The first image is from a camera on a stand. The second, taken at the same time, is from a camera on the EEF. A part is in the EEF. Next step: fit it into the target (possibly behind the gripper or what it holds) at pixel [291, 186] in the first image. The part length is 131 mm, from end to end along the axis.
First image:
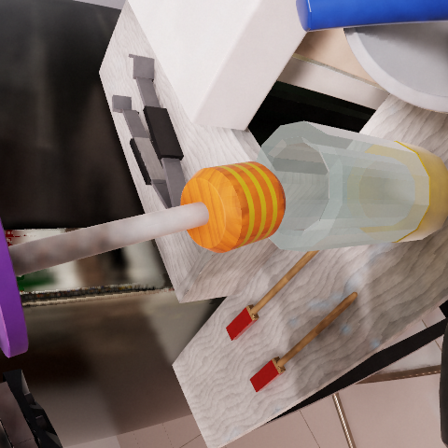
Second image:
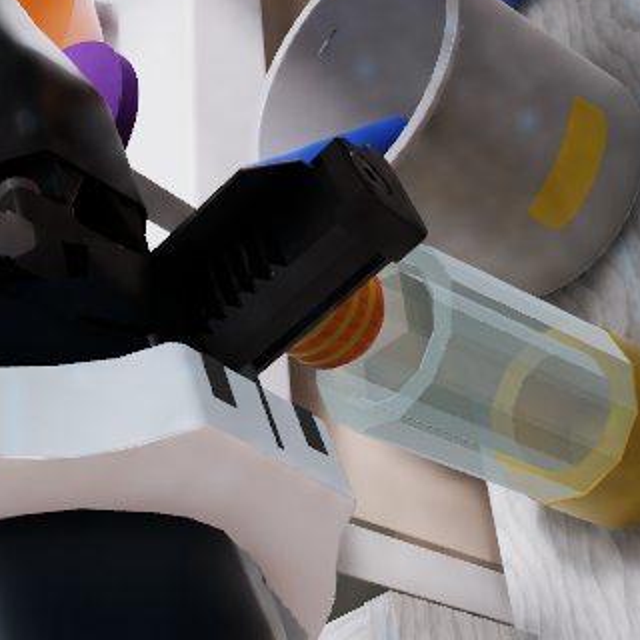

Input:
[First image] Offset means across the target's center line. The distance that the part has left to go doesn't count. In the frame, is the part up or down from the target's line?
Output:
It's down from the line in the frame.
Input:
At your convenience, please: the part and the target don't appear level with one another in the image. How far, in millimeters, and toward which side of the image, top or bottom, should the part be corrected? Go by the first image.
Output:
Toward the top, 4.6 mm
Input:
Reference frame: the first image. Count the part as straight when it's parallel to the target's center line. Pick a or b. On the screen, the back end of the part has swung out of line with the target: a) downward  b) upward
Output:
a
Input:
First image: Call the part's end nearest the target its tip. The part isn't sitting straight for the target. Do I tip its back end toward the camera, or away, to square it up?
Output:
Away
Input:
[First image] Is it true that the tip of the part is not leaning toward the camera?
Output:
Yes
